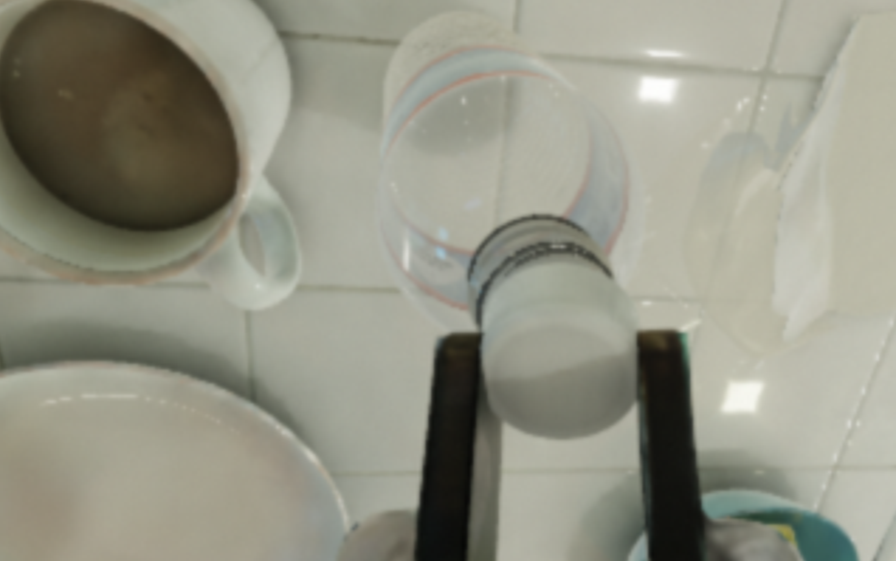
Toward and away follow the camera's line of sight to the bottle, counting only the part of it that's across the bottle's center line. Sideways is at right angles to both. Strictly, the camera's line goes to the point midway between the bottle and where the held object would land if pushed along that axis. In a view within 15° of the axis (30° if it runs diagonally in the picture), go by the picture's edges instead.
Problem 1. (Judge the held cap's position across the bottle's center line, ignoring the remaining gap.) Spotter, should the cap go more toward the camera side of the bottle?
No
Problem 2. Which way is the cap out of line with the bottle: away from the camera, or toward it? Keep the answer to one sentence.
It is out of line toward the camera.
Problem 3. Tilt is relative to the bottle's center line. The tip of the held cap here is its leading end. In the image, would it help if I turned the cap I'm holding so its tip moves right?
No
